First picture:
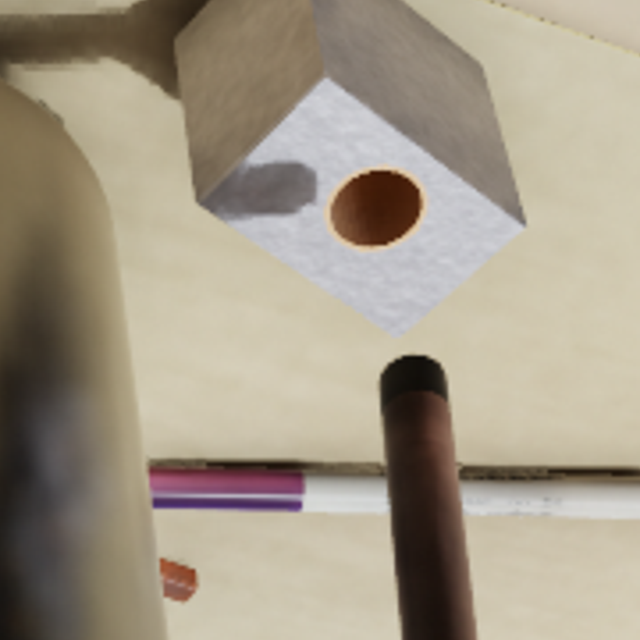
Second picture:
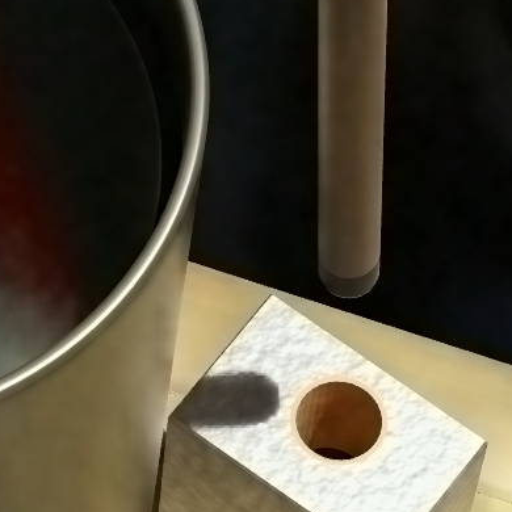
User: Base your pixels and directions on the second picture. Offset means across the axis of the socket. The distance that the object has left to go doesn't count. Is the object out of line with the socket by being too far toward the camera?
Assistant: No
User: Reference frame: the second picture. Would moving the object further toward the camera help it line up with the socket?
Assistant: Yes
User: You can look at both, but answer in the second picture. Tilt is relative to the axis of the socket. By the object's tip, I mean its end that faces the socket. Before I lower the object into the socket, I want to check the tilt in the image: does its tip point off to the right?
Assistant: Yes
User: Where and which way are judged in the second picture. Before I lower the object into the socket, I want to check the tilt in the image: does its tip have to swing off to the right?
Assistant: No
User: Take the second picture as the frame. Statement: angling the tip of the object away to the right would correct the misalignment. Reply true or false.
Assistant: false
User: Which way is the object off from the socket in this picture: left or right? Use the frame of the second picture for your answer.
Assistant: left
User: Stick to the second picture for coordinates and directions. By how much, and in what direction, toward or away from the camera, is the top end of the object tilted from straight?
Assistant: 2° toward the camera
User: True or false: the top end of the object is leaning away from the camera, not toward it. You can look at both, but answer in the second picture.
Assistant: False
